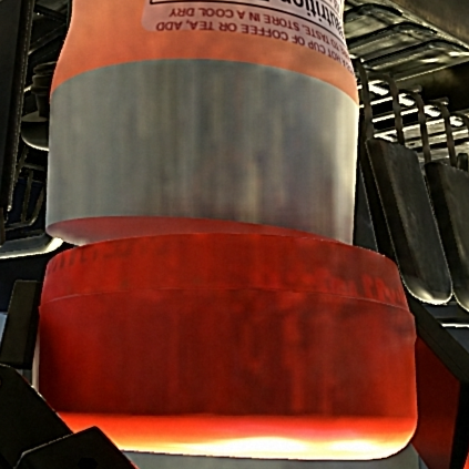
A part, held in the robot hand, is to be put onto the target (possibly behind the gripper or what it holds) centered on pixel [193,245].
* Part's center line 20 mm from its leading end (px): (218, 371)
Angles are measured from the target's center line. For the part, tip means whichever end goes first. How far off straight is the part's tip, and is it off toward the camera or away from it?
4°, away from the camera
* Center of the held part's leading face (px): (216, 272)
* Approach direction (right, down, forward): [0.09, -0.96, 0.28]
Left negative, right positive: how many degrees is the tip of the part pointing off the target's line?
-3°
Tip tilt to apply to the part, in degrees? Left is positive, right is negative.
-3°
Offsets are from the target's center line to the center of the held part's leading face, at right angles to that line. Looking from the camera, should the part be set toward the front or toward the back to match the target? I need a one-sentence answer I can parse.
It should be set toward the back.
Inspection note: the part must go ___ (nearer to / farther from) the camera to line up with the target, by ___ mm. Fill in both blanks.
Farther from, 5 mm
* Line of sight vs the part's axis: 79 degrees
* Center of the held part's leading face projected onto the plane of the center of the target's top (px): (217, 243)
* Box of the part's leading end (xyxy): [46, 231, 398, 298]
